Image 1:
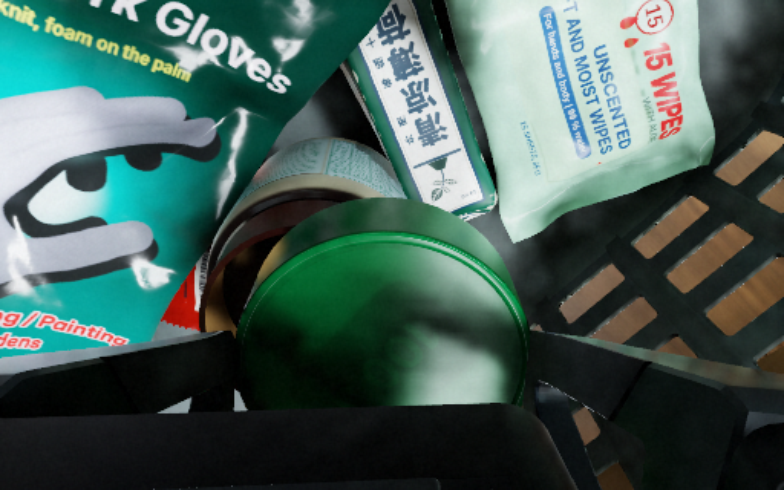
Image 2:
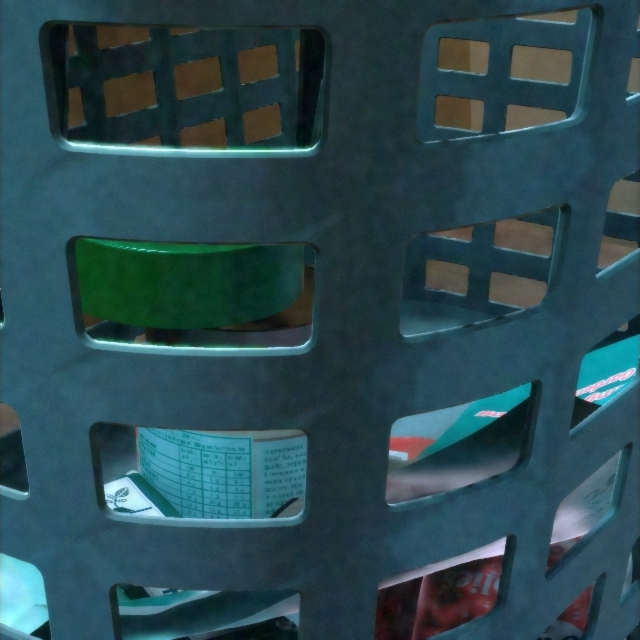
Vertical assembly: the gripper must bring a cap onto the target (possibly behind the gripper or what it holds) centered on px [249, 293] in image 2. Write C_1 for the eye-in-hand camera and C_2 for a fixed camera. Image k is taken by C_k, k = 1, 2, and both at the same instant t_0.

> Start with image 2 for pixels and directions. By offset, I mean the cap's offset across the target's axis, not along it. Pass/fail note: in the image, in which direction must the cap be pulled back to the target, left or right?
Right
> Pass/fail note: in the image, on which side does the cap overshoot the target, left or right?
Left
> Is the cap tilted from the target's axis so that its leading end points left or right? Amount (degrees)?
2° left
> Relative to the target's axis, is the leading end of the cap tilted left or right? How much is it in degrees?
2° left
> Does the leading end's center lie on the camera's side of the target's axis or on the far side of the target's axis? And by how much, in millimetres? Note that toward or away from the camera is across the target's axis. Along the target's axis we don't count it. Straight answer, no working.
6 mm to the camera's side
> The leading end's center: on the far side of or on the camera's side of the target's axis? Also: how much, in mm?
6 mm to the camera's side
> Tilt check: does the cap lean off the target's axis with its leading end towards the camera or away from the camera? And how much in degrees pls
1° away
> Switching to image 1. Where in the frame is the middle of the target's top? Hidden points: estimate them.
(312, 328)
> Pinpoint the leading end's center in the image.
(384, 322)
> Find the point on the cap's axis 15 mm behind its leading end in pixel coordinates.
(383, 356)
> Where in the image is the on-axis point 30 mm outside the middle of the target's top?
(299, 403)
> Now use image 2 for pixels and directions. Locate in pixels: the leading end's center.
(182, 283)
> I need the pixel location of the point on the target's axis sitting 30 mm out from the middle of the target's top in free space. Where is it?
(247, 190)
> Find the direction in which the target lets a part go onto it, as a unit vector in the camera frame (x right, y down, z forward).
[-0.01, 0.93, 0.36]
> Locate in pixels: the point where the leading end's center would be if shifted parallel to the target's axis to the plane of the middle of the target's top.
(182, 302)
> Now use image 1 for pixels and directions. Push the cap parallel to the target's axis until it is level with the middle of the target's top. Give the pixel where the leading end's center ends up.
(383, 311)
